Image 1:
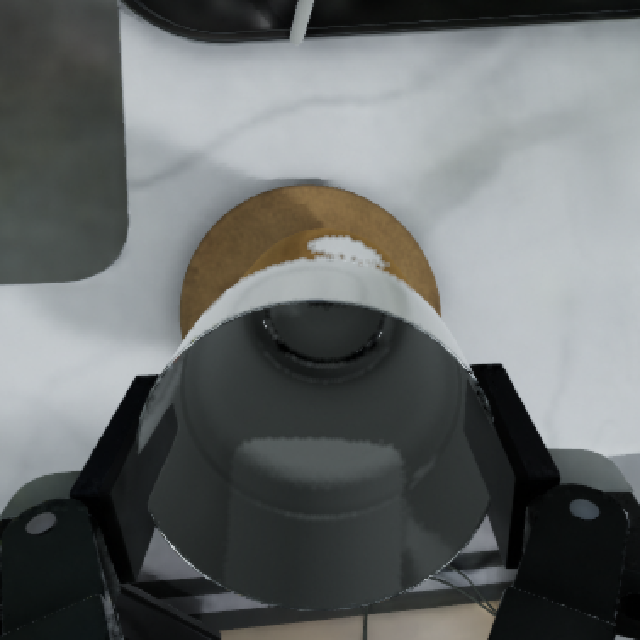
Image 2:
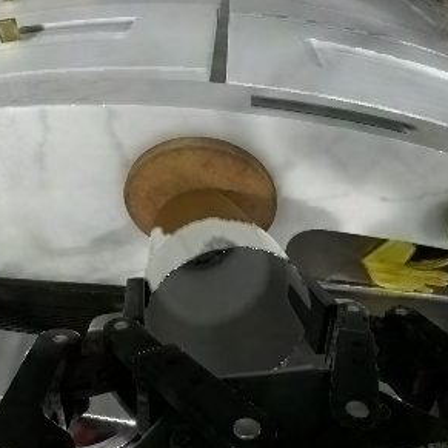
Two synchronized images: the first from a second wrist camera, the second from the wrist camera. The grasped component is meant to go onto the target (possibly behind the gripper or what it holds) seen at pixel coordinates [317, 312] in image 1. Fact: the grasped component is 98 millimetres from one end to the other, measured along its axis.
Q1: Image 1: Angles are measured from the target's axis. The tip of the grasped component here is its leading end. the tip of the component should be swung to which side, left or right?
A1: left

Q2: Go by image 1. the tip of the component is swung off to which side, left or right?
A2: right

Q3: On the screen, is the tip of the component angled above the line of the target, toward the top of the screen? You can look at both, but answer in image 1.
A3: Yes
